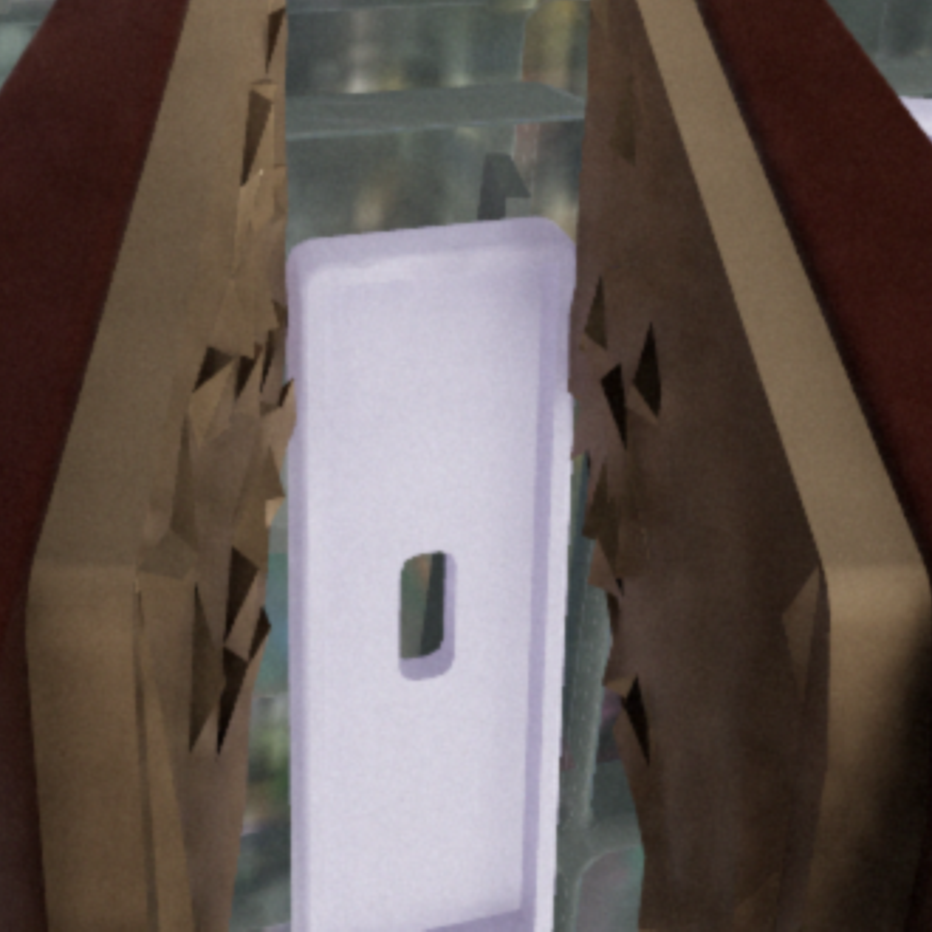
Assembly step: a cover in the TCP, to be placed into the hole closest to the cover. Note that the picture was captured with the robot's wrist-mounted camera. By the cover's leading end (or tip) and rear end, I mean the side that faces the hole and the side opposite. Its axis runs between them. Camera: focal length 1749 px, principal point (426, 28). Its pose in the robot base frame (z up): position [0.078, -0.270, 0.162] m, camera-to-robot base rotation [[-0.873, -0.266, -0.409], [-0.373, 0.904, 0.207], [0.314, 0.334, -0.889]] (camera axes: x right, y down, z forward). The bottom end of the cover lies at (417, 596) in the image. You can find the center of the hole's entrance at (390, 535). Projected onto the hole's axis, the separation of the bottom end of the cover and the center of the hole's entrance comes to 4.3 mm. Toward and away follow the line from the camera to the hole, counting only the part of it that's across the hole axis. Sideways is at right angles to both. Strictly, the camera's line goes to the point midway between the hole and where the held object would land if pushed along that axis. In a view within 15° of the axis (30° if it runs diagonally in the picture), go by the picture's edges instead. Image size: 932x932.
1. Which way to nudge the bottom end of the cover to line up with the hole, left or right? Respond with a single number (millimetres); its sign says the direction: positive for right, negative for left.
0.1
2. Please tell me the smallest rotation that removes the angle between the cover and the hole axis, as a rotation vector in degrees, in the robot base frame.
[-3, -3, 0]
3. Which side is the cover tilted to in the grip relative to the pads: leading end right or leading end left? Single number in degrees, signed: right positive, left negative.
-16
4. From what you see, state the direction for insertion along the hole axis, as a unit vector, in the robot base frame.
[0.00, 0.00, -1.00]
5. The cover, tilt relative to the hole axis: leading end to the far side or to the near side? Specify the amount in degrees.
far side, 5 degrees
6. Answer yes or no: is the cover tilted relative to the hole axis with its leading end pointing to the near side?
no
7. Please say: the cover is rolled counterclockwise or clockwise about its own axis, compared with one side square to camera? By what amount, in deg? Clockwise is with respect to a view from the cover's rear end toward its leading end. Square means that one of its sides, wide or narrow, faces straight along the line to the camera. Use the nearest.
clockwise, 23 degrees
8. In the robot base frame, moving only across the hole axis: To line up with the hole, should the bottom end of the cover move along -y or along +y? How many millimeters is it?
-y, 0.2 mm
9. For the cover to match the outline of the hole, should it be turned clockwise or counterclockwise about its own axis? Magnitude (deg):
clockwise, 1 degree
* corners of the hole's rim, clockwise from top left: (172, 150), (638, 116), (560, 835), (162, 920)
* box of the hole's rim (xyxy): [162, 116, 638, 920]
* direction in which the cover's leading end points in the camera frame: [-0.29, -0.26, 0.92]
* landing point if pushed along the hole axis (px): (389, 539)
